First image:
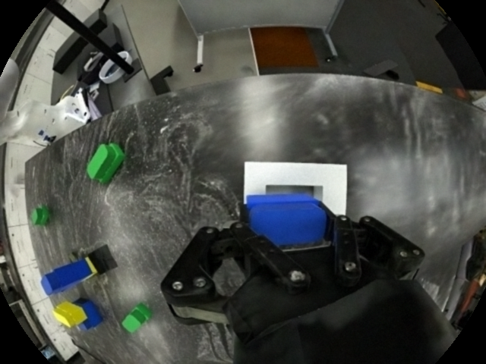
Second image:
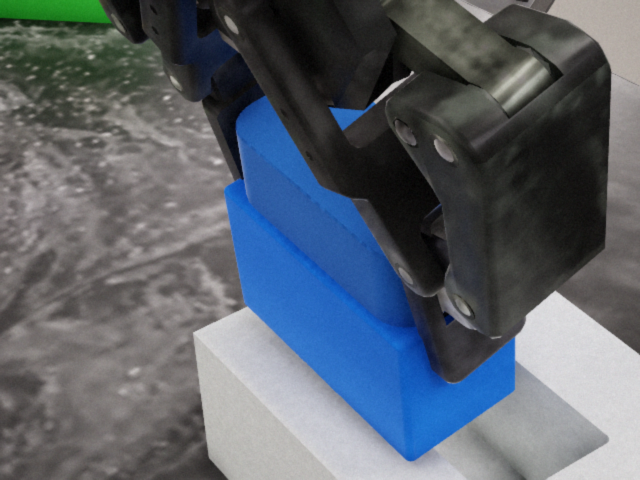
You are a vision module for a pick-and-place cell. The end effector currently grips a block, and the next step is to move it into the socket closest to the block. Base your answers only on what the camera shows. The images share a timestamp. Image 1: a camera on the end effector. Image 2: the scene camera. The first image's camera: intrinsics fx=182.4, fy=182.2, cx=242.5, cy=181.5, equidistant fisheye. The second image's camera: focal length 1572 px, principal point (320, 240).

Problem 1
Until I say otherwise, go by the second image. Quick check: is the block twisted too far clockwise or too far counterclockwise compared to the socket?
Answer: counterclockwise

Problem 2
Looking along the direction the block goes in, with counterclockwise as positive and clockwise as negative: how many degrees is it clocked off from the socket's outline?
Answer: 2°

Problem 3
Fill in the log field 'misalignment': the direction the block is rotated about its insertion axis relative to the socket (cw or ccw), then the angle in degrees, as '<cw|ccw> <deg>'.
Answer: ccw 2

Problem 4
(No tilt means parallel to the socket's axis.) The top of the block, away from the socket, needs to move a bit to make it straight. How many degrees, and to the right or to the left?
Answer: 2° to the right

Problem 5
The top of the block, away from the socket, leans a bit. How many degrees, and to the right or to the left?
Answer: 2° to the left

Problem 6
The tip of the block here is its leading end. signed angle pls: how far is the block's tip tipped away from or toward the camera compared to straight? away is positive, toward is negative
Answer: +8°

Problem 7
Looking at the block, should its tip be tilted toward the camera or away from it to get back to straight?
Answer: toward

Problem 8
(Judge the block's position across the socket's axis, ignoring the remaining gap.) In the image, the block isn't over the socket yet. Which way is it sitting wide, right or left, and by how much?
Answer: Left, 20 mm

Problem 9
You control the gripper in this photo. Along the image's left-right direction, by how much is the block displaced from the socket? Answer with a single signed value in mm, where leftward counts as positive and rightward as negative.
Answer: +20 mm

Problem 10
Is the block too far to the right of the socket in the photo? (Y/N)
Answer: N

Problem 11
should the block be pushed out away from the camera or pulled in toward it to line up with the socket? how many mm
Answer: pulled in toward the camera, 11 mm
